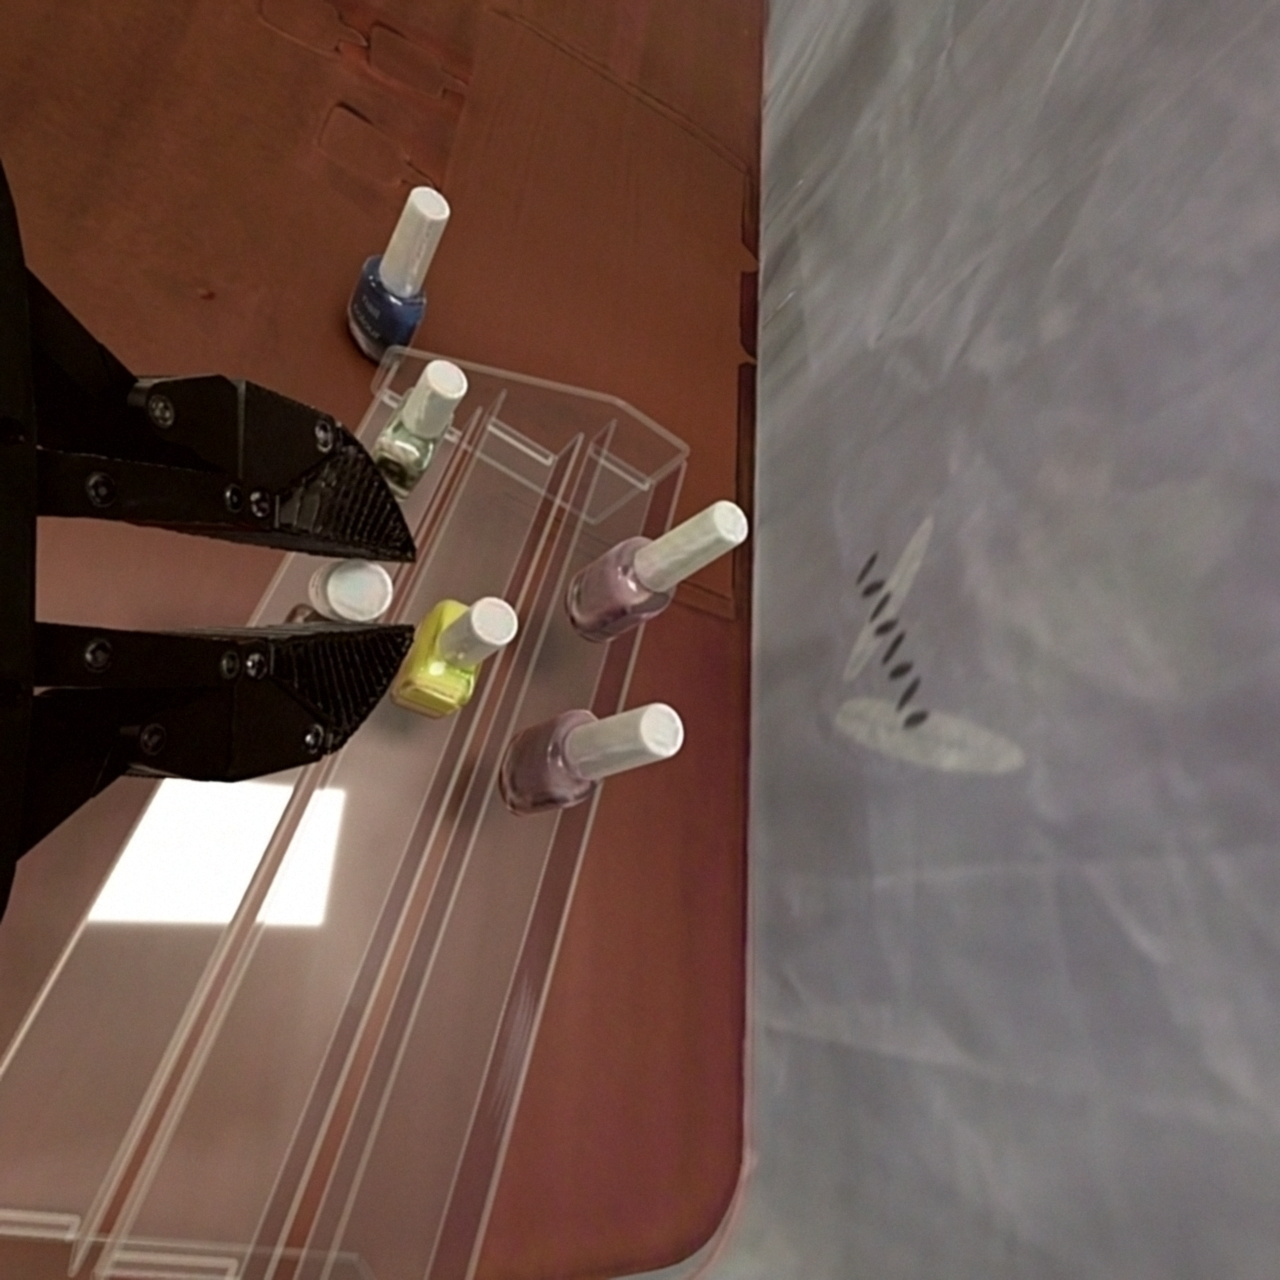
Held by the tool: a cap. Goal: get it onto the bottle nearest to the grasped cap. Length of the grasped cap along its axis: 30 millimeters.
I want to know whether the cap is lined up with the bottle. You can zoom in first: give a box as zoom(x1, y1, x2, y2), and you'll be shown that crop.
zoom(210, 490, 410, 690)
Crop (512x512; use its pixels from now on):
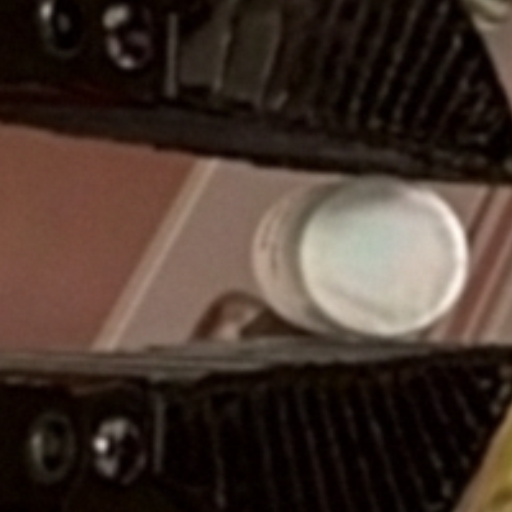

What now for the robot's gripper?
Tilt the cap's top 20° toward the top of the picture, pivoting on its leading end. Move the cap 0.5 mm to the right and 3.4 mm toward the bottom of the picture. Then guide it straight on.

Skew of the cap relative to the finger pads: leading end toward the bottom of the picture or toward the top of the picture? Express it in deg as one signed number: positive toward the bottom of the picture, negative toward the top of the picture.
0

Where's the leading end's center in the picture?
(333, 258)

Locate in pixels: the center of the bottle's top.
(291, 351)

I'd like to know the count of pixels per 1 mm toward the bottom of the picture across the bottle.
8.0

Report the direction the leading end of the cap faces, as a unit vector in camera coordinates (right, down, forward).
[-0.52, -0.06, 0.85]

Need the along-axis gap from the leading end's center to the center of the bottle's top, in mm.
23.6

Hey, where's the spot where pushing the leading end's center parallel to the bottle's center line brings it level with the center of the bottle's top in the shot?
(290, 324)

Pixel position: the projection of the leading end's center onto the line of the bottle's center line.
(334, 288)

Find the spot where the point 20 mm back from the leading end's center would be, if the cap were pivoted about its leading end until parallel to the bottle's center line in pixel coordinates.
(376, 193)
